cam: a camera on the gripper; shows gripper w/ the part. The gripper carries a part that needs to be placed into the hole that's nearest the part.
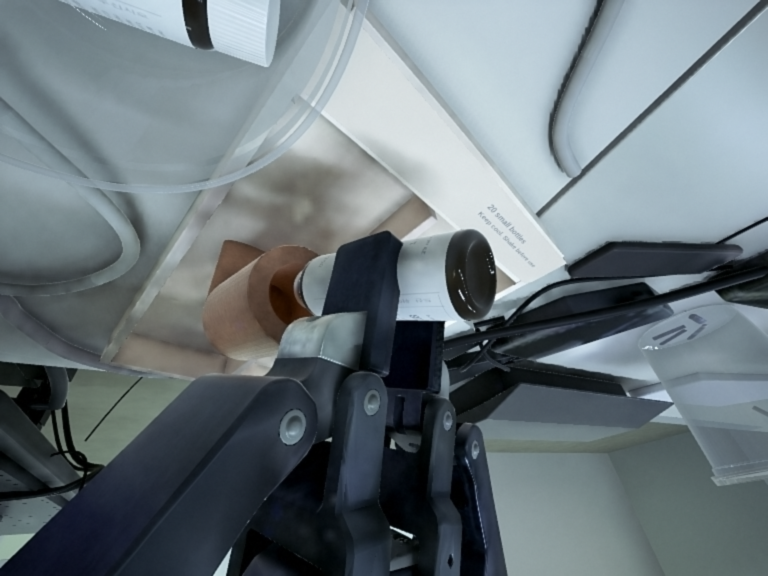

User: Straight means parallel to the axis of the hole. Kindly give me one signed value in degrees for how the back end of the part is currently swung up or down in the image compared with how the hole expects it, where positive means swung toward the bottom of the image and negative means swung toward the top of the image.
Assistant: +11.2°

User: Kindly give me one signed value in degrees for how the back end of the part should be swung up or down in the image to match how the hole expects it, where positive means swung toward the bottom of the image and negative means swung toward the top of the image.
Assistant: -11.2°

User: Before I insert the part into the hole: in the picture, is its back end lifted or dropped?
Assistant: Dropped

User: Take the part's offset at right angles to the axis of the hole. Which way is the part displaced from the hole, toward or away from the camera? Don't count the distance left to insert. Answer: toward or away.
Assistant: toward

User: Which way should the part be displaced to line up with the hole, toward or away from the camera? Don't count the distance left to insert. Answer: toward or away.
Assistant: away

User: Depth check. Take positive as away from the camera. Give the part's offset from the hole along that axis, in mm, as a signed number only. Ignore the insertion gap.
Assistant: -3.2
